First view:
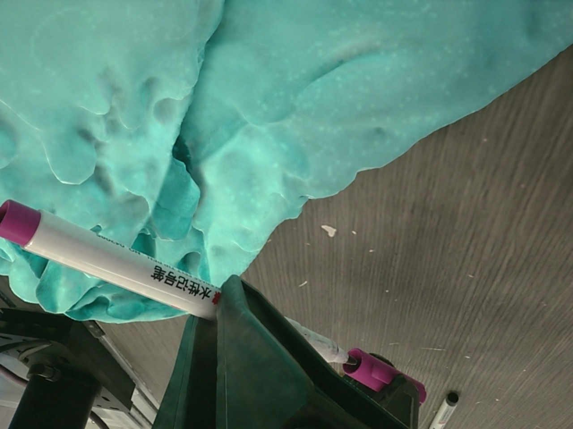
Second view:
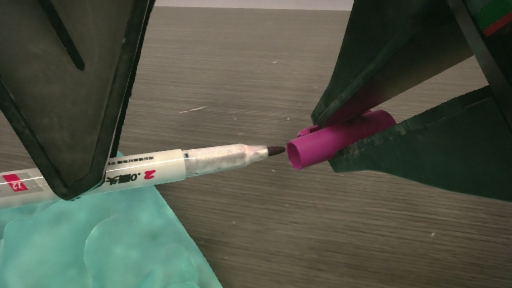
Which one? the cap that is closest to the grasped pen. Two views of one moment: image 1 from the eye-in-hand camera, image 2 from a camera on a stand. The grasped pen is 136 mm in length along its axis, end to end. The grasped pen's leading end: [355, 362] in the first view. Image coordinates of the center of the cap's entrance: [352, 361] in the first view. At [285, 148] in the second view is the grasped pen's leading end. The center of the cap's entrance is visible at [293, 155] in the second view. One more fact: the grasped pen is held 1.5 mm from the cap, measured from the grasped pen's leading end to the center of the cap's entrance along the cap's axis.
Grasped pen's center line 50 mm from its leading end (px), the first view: [264, 324]
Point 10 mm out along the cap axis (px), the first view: [335, 351]
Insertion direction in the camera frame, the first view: [0.71, 0.50, 0.49]
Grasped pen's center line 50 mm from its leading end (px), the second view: [139, 170]
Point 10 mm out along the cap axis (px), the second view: [268, 164]
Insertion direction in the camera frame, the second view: [0.89, -0.29, 0.34]
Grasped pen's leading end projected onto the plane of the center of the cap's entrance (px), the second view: [288, 147]
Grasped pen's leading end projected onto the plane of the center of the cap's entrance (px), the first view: [358, 363]
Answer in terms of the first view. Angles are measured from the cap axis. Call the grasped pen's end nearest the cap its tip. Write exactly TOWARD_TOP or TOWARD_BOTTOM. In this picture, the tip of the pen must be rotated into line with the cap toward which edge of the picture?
TOWARD_BOTTOM
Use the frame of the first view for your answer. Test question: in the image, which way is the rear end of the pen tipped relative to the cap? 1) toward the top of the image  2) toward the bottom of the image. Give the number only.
2
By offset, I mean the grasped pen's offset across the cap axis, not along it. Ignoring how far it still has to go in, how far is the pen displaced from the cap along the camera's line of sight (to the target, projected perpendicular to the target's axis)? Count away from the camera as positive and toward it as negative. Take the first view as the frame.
-3.5 mm
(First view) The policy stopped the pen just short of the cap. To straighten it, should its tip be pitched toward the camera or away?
Its tip should be pitched toward the camera.
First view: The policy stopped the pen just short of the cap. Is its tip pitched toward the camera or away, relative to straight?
Its tip is pitched away from the camera.
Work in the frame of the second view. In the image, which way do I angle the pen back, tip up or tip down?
Tip up
